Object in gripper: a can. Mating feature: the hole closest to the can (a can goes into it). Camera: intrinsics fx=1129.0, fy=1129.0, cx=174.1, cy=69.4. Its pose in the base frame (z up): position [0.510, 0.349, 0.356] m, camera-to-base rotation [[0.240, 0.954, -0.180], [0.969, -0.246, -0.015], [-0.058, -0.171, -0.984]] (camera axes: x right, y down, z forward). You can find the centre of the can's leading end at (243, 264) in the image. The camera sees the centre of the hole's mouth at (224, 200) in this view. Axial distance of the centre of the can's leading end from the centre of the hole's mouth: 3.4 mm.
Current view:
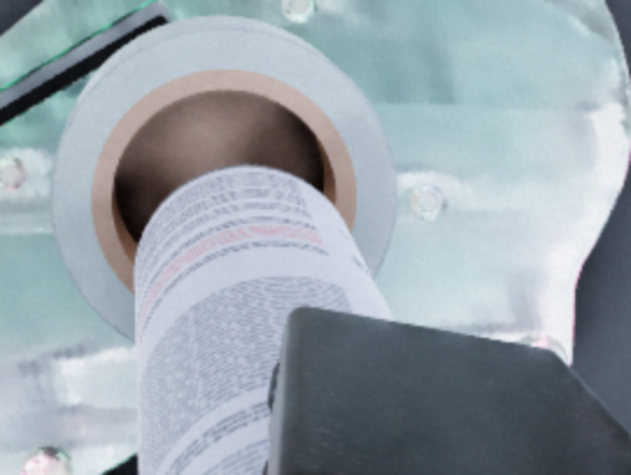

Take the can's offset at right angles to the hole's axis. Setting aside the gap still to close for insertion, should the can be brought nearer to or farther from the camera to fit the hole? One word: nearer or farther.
nearer

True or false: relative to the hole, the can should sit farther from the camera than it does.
False

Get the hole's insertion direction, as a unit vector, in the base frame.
[-0.32, 0.00, -0.95]

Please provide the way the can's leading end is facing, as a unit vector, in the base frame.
[-0.41, 0.00, -0.91]

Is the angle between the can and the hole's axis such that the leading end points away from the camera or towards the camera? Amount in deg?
6° towards

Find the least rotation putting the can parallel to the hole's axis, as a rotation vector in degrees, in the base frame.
[0, -6, 0]

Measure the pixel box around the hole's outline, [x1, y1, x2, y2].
[112, 90, 335, 308]

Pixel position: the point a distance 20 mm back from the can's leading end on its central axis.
(252, 300)

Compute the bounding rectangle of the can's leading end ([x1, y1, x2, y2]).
[137, 163, 348, 360]

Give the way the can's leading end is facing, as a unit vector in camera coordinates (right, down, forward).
[-0.04, -0.24, 0.97]

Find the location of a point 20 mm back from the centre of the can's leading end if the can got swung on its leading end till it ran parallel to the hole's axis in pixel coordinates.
(250, 292)

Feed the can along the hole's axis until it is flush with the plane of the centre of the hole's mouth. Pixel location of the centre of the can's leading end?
(242, 260)
